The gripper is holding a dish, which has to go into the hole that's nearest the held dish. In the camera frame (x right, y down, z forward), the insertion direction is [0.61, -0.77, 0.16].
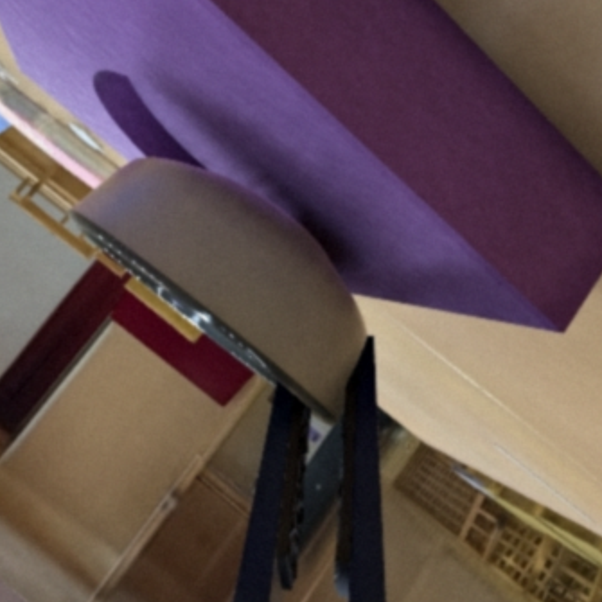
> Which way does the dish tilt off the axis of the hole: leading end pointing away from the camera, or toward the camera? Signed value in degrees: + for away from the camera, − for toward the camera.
1
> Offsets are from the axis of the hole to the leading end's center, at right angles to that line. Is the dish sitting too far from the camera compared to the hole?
No
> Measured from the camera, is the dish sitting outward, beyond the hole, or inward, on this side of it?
Inward
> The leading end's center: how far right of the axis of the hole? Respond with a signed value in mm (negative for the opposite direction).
24.5
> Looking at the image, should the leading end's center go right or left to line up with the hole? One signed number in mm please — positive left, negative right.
24.5
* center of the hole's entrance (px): (202, 175)
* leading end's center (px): (268, 225)
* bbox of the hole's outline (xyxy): [92, 71, 316, 260]
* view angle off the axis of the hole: 78 degrees
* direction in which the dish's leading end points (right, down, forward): [0.61, -0.77, 0.19]
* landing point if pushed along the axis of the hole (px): (271, 221)
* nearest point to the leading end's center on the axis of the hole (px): (199, 179)
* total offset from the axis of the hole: 26.3 mm
